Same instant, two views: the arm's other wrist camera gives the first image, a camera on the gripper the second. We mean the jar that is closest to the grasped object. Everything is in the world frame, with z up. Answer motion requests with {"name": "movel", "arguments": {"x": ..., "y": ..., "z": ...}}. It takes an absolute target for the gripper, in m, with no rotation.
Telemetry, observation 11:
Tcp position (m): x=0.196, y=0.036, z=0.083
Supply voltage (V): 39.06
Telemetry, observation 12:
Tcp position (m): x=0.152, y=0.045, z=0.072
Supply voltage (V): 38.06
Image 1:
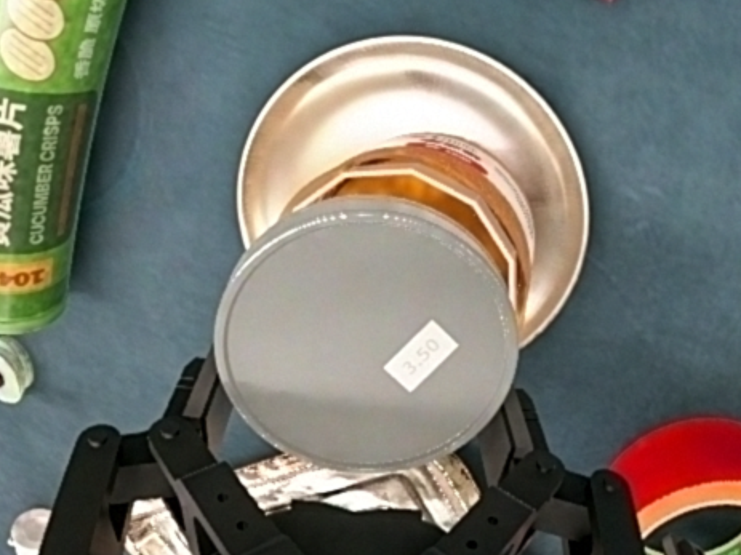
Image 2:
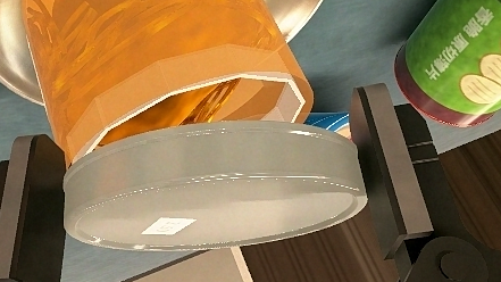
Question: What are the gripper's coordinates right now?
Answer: x=0.152, y=0.045, z=0.072

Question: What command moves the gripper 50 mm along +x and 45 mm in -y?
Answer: {"name": "movel", "arguments": {"x": 0.202, "y": 0.000, "z": 0.072}}
